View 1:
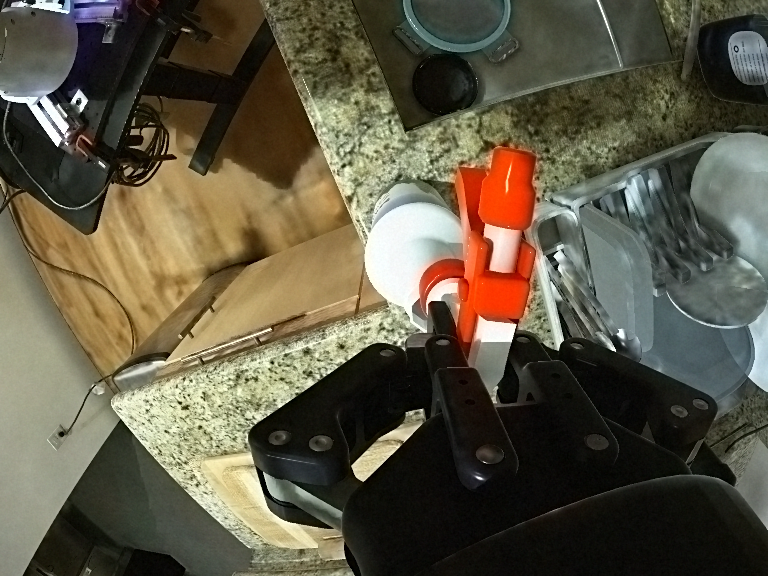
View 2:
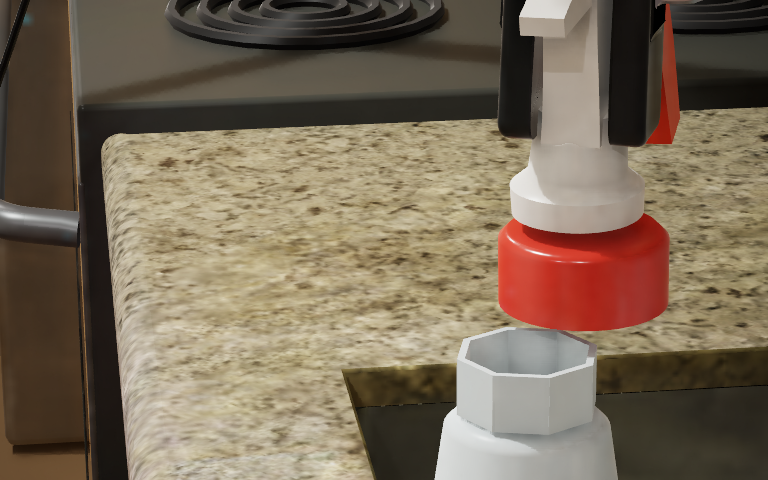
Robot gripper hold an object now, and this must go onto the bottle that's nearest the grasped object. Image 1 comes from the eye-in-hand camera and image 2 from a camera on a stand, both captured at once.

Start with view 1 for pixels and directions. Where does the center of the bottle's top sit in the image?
(432, 311)
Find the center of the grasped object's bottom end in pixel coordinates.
(449, 287)
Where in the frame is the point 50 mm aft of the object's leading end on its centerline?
(465, 338)
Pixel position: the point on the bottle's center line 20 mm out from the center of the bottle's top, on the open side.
(436, 329)
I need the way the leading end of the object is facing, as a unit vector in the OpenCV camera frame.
[0.01, -0.42, 0.91]
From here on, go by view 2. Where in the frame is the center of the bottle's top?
(527, 351)
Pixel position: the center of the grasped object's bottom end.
(583, 300)
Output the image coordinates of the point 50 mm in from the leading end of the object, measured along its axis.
(584, 51)
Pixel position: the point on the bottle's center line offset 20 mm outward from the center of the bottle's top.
(528, 252)
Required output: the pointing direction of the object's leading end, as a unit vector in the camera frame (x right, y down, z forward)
[0.02, 0.94, 0.34]
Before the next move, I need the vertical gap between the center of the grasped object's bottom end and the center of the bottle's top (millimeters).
5.1 mm
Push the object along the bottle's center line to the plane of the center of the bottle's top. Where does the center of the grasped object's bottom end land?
(582, 324)
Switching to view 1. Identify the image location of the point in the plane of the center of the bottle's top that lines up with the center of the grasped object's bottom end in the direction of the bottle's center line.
(448, 283)
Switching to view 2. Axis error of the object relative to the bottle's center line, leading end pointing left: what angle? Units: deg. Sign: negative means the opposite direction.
-1
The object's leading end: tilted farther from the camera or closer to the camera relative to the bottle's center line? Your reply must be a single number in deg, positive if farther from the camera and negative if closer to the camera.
1
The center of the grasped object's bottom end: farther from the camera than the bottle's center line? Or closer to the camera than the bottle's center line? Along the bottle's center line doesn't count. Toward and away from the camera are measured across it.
Farther
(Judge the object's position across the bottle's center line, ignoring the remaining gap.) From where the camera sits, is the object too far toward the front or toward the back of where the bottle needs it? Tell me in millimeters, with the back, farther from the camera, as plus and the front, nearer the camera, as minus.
+15.2 mm
